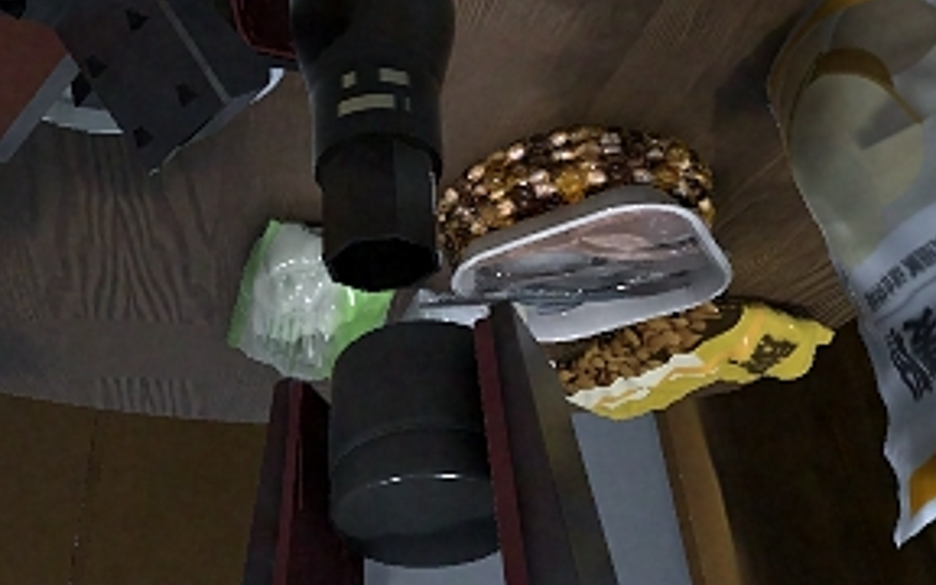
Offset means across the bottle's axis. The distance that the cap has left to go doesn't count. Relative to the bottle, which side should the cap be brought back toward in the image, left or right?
Left
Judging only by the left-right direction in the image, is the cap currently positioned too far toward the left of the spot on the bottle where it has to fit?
No
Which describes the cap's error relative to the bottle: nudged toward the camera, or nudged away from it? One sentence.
It's nudged toward the camera.
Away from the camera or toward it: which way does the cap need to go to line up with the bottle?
away
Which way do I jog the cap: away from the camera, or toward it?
away
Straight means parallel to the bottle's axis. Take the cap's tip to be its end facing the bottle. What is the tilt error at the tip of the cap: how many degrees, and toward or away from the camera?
14.9° away from the camera
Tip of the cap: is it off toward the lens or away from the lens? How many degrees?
Away from the lens, 14.9°
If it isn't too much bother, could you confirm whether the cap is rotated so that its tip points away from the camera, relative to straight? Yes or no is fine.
Yes
